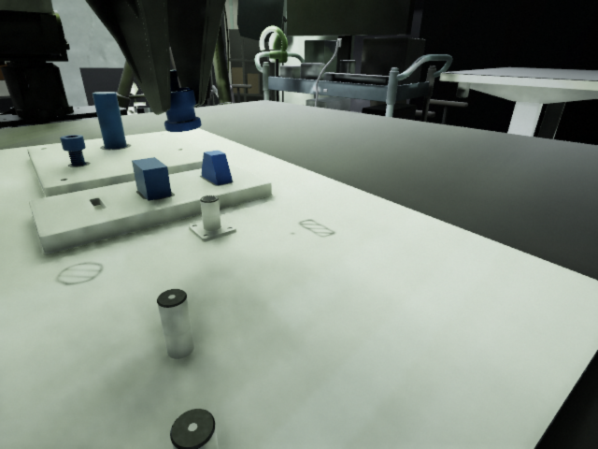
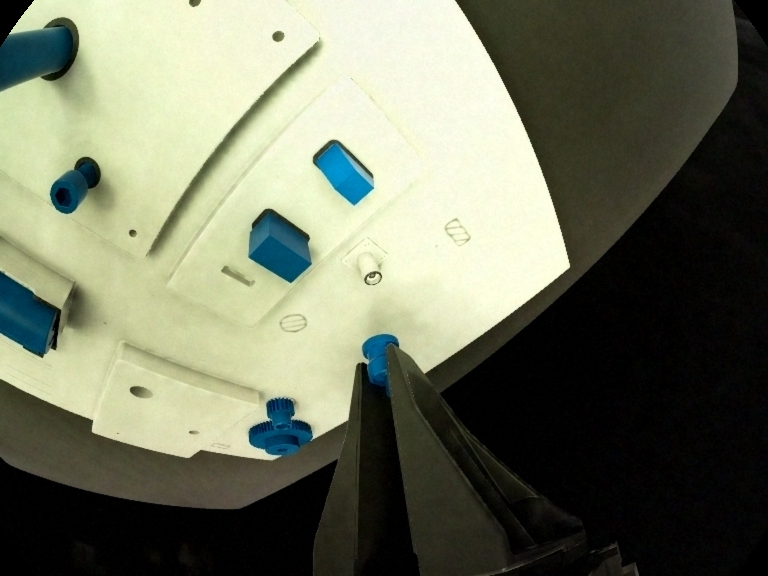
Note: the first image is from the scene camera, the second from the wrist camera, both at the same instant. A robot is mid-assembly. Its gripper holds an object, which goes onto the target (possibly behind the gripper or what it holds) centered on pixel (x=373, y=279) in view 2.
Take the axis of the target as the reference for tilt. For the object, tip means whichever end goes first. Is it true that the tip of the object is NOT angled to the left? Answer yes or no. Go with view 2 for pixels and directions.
yes
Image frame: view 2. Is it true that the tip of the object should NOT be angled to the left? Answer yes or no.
no
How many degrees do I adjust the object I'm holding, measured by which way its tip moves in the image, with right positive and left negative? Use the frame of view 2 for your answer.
-5°
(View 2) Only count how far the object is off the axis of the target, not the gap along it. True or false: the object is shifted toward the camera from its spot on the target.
False
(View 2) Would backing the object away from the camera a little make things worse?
Yes
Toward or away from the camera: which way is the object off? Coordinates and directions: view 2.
Away from the camera
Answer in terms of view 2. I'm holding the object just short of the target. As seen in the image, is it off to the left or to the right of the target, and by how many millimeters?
To the left, 7.3 mm
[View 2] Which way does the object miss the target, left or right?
left
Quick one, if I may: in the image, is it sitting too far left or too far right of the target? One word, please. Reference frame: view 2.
left
